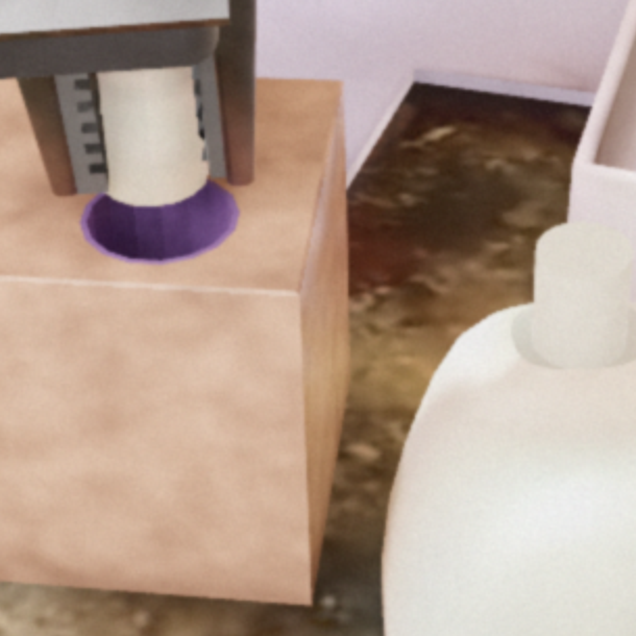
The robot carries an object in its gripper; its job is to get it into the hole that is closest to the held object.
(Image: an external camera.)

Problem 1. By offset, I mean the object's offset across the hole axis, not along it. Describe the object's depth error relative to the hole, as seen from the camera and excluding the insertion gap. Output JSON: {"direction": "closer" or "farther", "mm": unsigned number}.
{"direction": "farther", "mm": 1.9}
